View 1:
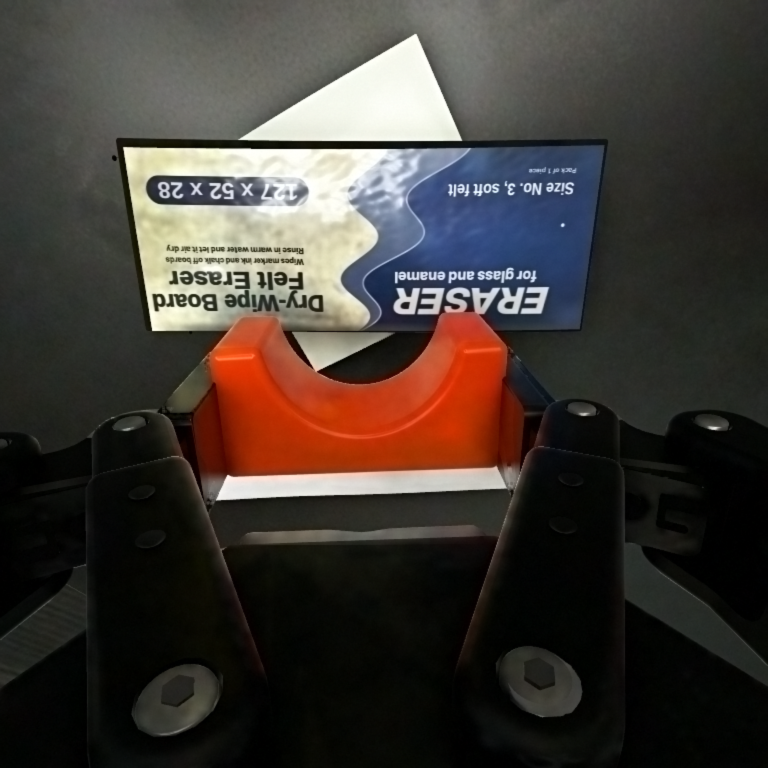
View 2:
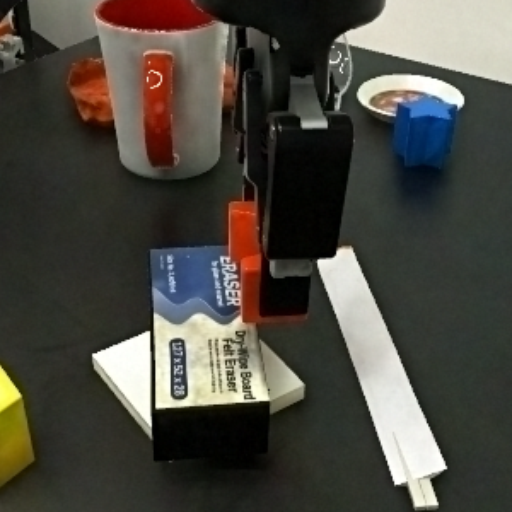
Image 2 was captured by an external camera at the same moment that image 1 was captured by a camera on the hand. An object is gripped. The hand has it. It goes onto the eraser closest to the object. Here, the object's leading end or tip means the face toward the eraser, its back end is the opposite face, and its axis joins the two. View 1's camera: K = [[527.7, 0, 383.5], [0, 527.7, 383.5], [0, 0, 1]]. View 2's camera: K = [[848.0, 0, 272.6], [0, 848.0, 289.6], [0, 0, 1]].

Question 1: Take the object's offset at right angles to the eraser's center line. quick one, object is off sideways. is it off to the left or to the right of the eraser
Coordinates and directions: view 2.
to the right
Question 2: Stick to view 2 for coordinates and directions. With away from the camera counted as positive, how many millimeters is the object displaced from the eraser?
2 mm
